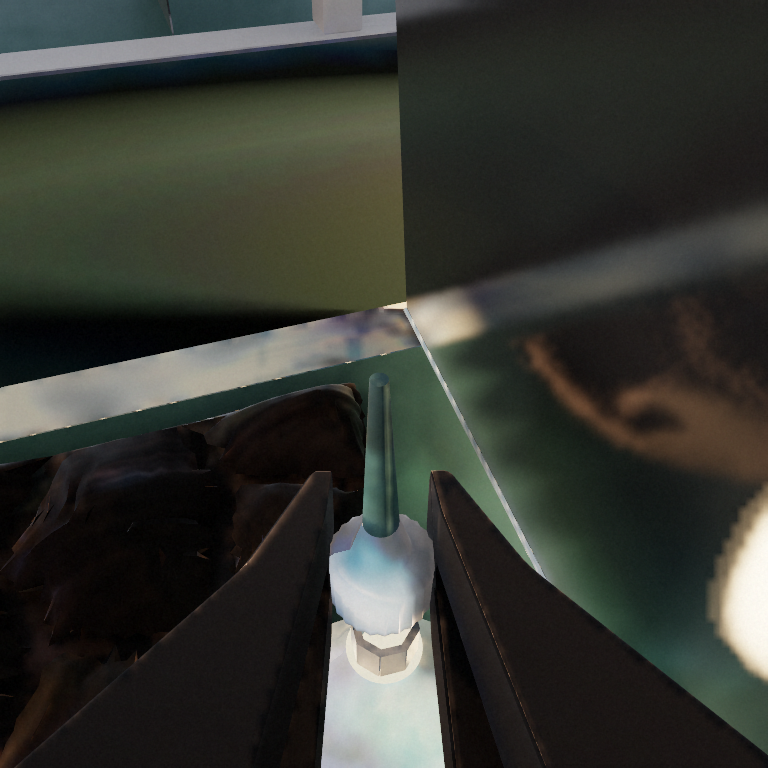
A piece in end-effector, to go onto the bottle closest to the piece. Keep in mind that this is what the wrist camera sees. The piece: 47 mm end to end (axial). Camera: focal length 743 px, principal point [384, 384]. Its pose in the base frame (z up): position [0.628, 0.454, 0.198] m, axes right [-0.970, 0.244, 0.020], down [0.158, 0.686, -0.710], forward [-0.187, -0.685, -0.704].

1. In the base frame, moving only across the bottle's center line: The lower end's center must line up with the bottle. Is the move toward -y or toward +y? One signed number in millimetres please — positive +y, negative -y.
-3.6
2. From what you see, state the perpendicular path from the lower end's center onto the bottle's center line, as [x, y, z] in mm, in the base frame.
[-1.9, -3.6, 0.0]
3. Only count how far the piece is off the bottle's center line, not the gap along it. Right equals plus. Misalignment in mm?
-0.8 mm
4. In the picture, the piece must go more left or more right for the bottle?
More right
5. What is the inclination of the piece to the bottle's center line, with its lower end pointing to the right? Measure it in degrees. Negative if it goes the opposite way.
1
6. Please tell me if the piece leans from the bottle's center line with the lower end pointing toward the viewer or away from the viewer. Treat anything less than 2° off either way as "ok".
ok
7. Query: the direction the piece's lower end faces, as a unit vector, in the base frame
[-0.03, -0.02, -1.00]
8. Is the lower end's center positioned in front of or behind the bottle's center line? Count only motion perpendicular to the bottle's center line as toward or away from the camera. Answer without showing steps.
in front
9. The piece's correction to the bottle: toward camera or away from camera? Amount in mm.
Away from camera, 3.9 mm.
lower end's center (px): [381, 587]
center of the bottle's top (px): [385, 624]
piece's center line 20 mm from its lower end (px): [380, 515]
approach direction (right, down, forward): [-0.02, 0.71, 0.70]
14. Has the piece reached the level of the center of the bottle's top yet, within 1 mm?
no
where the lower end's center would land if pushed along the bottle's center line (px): [379, 644]
